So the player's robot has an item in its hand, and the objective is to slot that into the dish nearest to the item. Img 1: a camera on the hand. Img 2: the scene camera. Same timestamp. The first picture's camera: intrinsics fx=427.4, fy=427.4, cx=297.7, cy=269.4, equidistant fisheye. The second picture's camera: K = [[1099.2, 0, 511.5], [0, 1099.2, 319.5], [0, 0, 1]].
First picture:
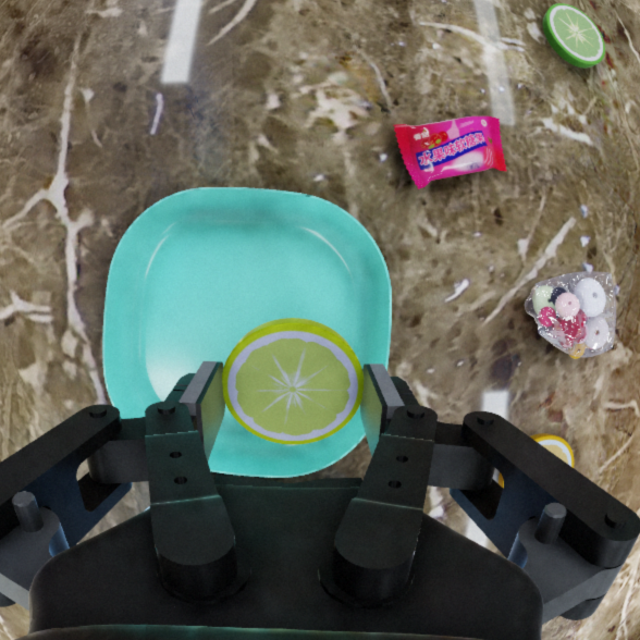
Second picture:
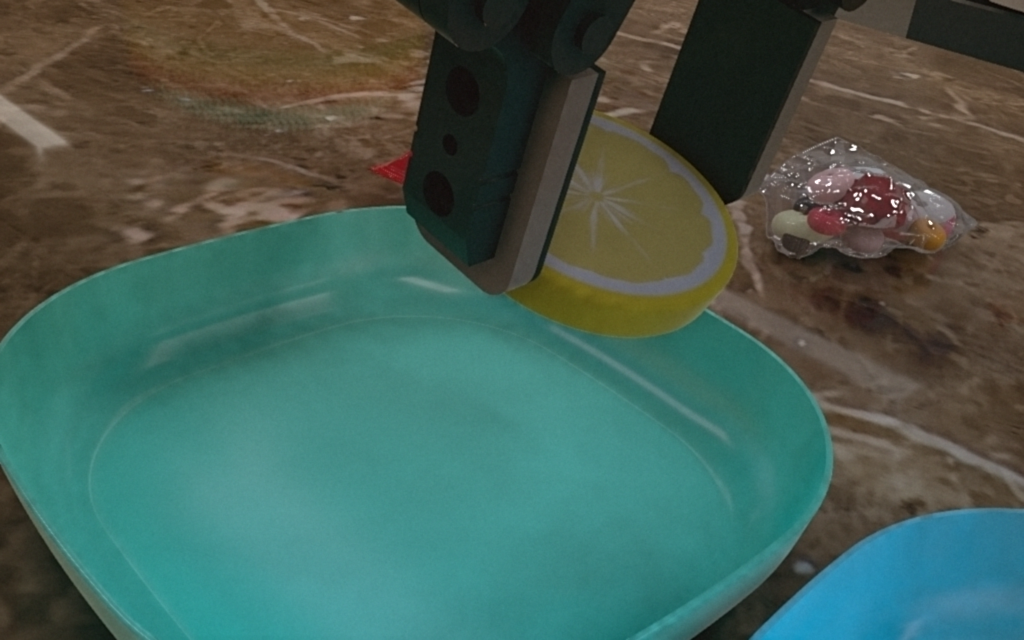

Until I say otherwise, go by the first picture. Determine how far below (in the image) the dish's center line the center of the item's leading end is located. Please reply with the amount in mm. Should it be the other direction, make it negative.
13

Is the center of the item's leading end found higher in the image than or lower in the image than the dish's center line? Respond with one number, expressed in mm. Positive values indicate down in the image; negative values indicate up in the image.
13

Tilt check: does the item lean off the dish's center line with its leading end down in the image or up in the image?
Up

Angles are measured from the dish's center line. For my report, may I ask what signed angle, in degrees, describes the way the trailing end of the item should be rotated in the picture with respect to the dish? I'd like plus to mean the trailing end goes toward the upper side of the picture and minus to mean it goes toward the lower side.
+19°

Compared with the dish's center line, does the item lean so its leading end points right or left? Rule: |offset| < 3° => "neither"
neither

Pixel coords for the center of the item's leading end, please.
x=293, y=378

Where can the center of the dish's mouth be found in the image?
x=240, y=336

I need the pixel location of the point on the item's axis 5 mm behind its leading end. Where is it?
x=292, y=385

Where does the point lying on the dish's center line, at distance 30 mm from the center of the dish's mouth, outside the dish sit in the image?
x=230, y=344

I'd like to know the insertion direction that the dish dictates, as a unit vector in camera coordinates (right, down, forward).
[0.00, 0.06, 1.00]

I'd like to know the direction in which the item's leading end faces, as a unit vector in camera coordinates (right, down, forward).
[0.01, -0.27, 0.96]

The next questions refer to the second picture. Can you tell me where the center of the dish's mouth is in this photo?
x=418, y=380

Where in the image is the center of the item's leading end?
x=579, y=231

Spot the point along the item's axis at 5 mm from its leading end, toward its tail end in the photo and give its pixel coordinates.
x=590, y=209

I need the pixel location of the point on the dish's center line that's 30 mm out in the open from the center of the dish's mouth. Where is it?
x=427, y=227

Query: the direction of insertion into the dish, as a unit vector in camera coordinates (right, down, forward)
[-0.10, 0.86, 0.50]

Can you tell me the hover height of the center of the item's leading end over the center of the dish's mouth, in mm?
28 mm

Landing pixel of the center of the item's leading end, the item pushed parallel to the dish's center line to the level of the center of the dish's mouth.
x=560, y=368

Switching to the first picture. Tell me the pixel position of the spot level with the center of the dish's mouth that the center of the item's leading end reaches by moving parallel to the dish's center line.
x=293, y=366
